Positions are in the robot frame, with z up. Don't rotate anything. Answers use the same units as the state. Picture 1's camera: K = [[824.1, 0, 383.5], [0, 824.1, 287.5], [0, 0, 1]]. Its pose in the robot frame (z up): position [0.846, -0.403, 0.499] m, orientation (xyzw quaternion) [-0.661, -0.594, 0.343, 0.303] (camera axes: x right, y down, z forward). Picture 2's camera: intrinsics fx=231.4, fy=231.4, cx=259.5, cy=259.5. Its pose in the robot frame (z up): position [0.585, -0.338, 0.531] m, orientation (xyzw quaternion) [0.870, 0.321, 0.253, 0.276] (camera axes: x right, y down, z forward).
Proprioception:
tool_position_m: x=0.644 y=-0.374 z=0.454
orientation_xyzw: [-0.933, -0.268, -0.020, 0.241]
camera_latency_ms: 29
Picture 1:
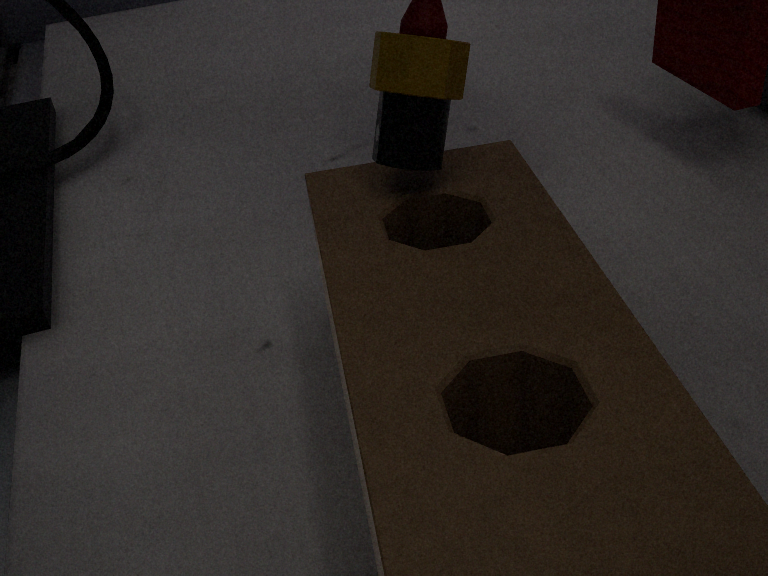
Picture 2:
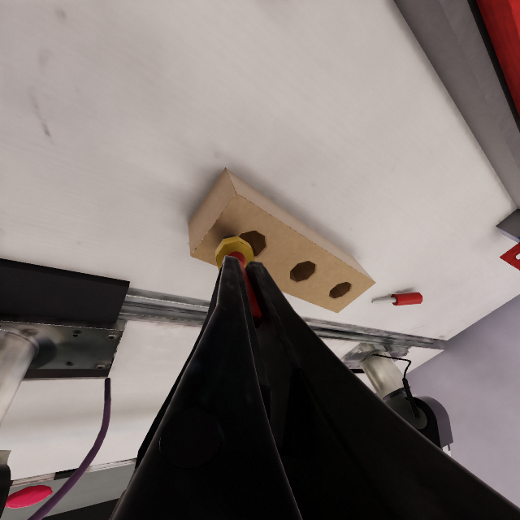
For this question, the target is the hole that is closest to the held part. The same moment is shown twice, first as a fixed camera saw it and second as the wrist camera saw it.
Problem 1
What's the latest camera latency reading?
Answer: 29 ms
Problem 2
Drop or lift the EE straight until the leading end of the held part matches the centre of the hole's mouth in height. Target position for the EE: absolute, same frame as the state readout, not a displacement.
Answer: x=0.644 y=-0.374 z=0.448
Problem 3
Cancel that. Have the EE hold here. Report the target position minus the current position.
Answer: x=0.000 y=0.000 z=0.000
